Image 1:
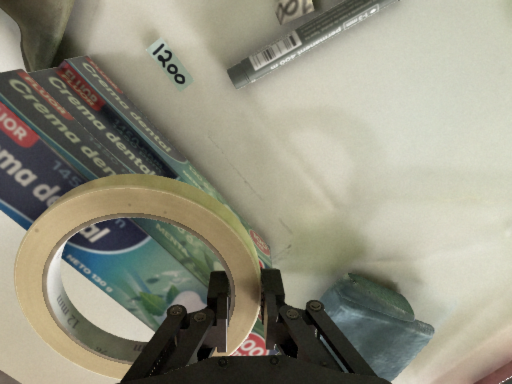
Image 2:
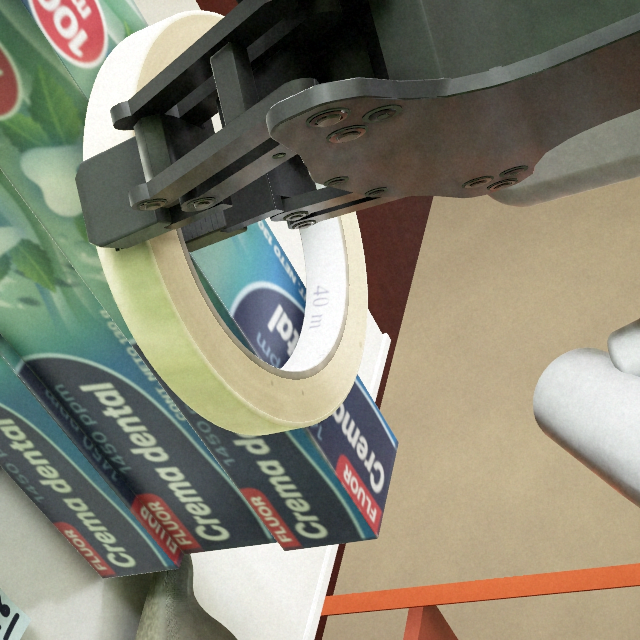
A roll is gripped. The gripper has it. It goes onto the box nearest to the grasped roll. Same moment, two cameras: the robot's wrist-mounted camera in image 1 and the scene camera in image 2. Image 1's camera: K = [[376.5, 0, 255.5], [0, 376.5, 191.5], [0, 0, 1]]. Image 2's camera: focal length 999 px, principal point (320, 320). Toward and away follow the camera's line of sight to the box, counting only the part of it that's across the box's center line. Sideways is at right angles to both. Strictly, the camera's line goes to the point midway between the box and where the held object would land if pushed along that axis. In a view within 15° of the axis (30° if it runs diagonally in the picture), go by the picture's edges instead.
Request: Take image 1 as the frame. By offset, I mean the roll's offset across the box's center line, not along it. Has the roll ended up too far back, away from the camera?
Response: Yes
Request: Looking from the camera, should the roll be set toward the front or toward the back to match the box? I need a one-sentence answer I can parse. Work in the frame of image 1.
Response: It should be set toward the front.
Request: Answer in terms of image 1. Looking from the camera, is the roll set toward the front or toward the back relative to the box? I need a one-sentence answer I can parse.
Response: It is set toward the back.
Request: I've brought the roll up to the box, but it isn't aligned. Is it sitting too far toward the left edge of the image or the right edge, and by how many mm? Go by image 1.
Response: The right edge, 12.5 mm
